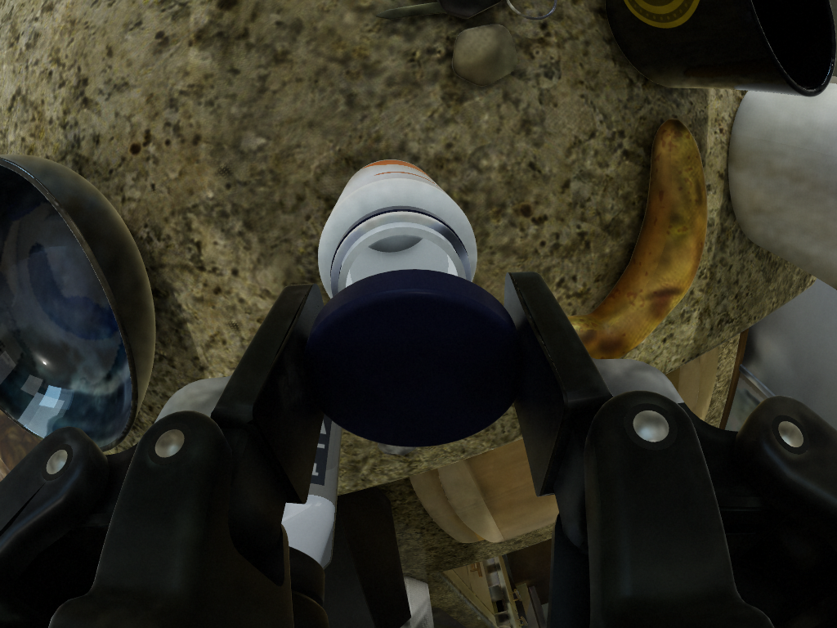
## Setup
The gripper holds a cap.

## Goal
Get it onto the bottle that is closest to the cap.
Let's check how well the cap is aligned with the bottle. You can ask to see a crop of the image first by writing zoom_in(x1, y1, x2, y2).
zoom_in(260, 160, 590, 490)
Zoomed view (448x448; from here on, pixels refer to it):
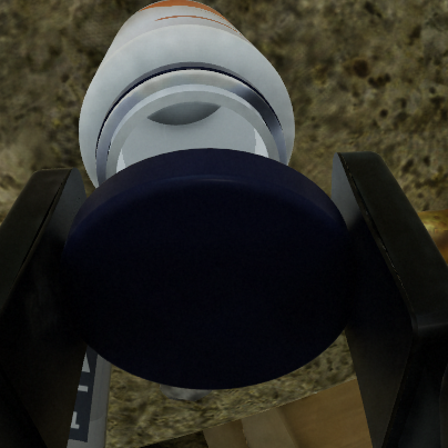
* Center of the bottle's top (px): [193, 176]
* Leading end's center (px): [208, 272]
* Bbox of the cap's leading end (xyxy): [67, 146, 351, 359]
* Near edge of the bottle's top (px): [180, 90]
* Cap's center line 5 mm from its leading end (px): [208, 299]
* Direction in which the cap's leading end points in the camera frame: [-0.01, -0.60, 0.80]
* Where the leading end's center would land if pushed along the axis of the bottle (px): [193, 176]
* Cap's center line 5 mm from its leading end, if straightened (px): [212, 295]
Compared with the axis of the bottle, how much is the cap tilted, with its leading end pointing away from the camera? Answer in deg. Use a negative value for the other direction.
-8
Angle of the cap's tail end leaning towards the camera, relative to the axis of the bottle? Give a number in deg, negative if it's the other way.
-8
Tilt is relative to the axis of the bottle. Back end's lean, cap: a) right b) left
b
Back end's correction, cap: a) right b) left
a
